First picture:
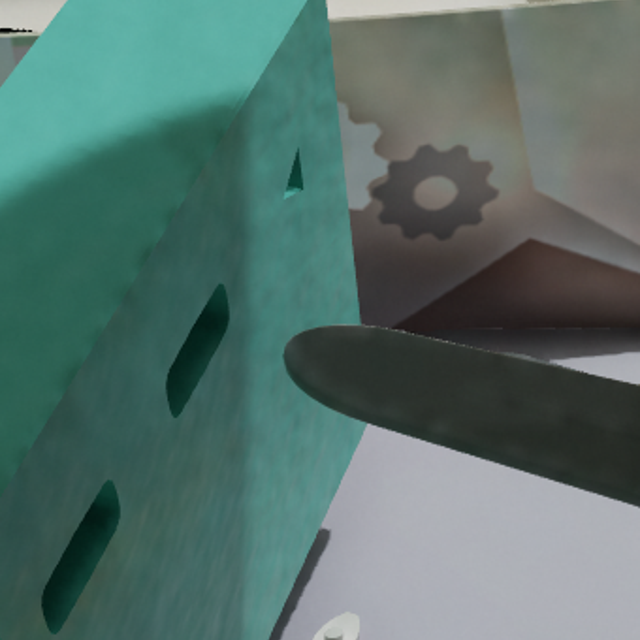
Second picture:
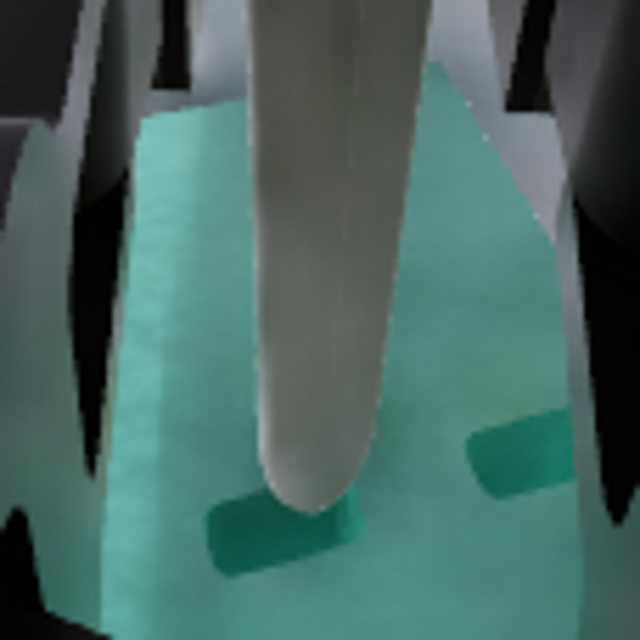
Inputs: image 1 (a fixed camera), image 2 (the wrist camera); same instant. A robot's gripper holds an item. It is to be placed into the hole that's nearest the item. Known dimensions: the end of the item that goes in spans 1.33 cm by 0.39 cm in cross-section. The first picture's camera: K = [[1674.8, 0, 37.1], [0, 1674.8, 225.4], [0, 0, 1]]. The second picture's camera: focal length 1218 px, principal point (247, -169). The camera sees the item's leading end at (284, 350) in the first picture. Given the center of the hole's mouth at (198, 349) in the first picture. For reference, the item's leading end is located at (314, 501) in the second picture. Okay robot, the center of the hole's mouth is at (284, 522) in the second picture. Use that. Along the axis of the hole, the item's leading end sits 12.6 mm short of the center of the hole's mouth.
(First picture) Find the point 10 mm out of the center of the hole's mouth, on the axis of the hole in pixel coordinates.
(273, 367)
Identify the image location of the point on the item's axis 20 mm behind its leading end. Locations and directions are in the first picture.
(450, 393)
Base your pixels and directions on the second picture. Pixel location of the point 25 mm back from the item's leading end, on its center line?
(321, 344)
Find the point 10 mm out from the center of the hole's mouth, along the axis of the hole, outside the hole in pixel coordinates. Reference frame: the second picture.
(286, 472)
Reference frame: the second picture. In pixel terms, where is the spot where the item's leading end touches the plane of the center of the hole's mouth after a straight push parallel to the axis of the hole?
(310, 565)
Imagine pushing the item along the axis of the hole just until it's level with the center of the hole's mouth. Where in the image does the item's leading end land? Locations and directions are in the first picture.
(188, 328)
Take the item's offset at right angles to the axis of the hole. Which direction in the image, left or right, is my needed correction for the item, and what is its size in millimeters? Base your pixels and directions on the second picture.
Left, 3.2 mm
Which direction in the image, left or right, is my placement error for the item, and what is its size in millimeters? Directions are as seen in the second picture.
Right, 3.2 mm
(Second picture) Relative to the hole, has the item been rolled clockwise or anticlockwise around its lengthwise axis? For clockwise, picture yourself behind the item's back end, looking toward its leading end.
anticlockwise
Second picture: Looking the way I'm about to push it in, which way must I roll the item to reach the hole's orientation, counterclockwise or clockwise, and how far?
Clockwise, 3°.
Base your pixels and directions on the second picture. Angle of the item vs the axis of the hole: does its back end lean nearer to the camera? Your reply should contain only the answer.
no
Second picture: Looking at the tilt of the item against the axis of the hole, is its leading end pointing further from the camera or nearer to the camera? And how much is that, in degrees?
2° nearer
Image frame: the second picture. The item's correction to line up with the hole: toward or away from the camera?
Away
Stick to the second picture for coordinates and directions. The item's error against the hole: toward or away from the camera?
Toward
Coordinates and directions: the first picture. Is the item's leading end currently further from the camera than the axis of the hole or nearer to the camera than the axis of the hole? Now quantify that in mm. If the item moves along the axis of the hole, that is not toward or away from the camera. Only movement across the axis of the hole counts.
5.0 mm nearer
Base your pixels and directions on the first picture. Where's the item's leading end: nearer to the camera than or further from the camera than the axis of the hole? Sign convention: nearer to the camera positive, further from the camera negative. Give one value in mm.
5.0
